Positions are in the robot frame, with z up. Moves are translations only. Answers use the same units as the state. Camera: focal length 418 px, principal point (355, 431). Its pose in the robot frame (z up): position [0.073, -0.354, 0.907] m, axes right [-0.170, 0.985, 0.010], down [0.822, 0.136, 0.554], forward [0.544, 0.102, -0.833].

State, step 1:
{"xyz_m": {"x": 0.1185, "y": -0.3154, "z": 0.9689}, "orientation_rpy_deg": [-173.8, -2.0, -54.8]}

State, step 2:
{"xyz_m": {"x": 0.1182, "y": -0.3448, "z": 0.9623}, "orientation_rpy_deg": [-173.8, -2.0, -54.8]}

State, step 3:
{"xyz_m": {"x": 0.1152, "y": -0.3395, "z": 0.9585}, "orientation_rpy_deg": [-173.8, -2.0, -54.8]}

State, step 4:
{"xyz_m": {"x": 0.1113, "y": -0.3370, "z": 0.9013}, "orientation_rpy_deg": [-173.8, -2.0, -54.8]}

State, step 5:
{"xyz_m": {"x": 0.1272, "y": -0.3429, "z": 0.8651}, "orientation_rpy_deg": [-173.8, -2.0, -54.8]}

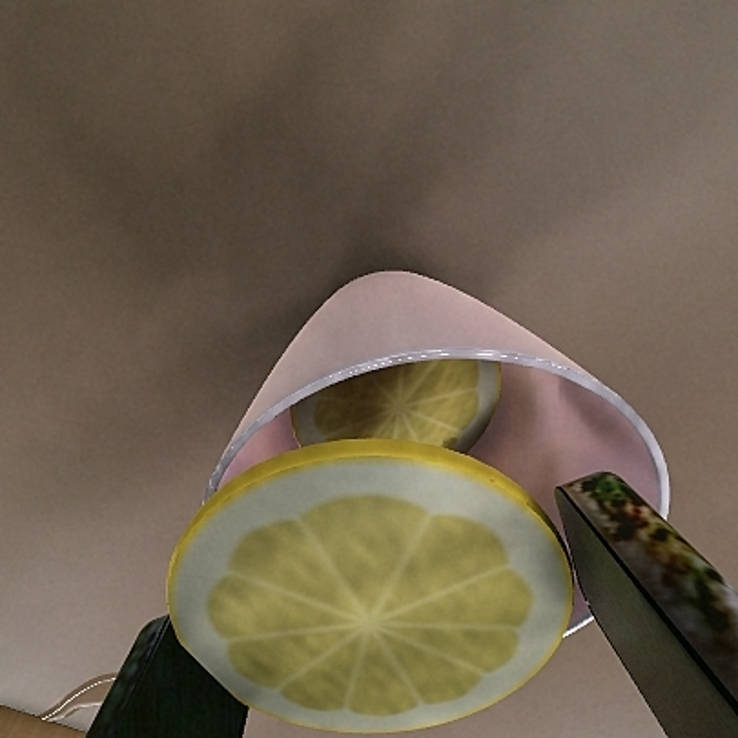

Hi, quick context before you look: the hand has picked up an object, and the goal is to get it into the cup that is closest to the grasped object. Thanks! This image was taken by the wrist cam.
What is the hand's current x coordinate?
0.1272 m

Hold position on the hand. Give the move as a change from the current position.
{"x": 0.0000, "y": 0.0000, "z": 0.0000}

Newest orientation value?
[-173.8, -2.0, -54.8]

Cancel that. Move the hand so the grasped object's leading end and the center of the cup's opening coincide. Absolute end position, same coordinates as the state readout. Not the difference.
{"x": 0.1252, "y": -0.3328, "z": 0.8574}
